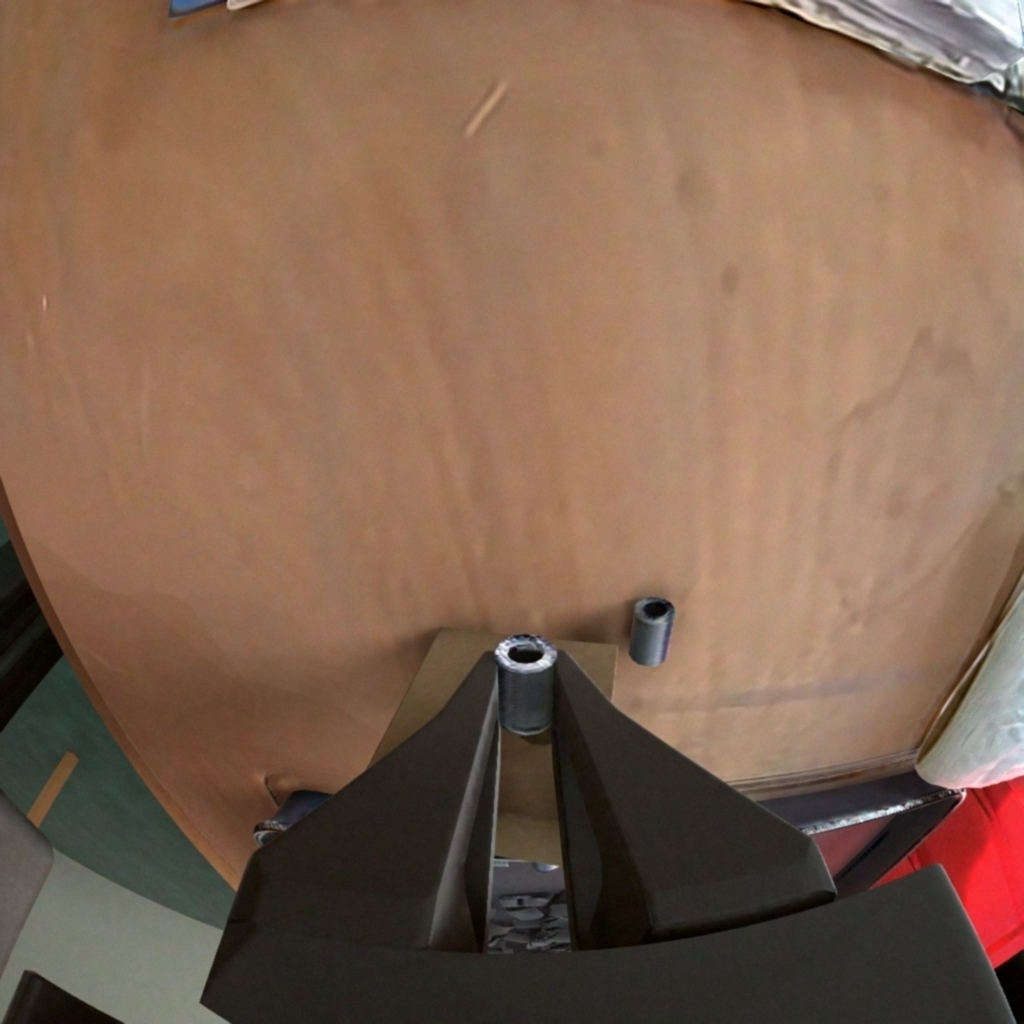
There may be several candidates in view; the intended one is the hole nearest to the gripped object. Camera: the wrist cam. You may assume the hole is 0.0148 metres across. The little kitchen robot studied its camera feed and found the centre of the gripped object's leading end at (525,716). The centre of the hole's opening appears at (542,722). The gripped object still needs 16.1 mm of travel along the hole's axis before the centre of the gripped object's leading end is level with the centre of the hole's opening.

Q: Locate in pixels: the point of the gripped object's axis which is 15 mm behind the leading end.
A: (525,664)
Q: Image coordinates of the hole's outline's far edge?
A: (541,701)
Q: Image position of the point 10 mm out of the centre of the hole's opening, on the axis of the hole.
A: (542,697)
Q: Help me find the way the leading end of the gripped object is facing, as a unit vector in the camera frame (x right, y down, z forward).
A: [0.02, 0.92, 0.39]
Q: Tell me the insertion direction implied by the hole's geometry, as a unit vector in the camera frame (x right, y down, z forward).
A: [0.05, 0.89, 0.46]
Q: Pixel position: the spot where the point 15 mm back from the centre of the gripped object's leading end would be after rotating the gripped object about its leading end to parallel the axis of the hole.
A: (523,668)
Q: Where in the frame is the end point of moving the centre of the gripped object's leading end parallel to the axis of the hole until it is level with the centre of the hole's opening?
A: (527,757)
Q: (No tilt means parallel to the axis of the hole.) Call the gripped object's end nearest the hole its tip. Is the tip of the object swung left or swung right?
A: It's swung left.
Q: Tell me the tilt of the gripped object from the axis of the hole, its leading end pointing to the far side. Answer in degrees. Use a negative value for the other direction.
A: -4.3
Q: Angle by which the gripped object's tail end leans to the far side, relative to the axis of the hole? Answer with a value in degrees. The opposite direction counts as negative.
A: 4.3
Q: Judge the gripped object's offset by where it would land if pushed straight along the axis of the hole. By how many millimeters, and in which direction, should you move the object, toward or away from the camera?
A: 11.1 mm away from the camera
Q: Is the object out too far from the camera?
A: No
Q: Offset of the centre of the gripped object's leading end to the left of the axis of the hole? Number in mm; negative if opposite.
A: 4.0
